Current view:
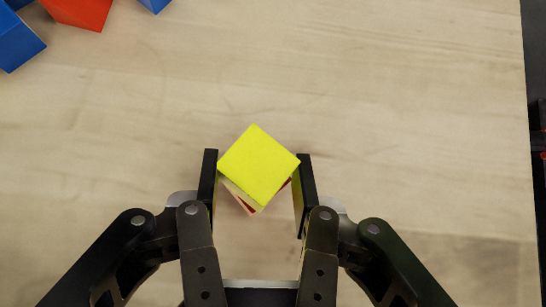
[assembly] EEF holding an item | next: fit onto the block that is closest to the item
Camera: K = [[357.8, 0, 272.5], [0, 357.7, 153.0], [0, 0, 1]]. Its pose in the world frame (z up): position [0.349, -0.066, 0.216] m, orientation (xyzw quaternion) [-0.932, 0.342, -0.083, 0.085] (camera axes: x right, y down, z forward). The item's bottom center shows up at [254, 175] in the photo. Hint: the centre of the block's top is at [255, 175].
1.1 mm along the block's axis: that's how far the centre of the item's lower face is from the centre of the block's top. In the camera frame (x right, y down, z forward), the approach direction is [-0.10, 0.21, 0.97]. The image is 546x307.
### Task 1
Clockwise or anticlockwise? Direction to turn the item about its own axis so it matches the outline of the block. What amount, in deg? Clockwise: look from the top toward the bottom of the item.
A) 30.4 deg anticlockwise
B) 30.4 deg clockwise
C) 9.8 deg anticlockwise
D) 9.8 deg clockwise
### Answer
D
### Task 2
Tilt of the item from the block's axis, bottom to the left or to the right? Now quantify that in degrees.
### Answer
left, 0.3 deg
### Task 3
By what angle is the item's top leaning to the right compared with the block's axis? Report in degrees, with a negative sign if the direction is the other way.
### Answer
0.3
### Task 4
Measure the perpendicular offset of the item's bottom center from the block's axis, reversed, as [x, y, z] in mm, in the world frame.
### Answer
[0.4, -0.1, 0.0]
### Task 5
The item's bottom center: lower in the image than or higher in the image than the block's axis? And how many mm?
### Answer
lower, 0.2 mm
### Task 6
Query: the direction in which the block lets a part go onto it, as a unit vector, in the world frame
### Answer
[0.00, 0.00, -1.00]
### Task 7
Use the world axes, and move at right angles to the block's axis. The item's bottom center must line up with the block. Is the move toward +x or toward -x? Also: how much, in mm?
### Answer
+x, 0.4 mm
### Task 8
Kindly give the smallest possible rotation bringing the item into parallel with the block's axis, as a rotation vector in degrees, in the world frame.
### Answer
[2, -2, 0]
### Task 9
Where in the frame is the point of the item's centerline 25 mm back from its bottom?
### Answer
[257, 165]
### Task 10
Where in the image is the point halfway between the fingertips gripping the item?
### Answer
[256, 164]
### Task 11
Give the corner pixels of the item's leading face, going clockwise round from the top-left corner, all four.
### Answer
[250, 139], [292, 173], [259, 213], [216, 177]
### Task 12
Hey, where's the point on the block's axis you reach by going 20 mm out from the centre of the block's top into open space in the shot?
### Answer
[257, 169]
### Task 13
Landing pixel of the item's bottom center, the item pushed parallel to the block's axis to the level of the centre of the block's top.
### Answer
[254, 176]
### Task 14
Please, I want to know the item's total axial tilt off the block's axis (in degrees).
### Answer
2.4 deg
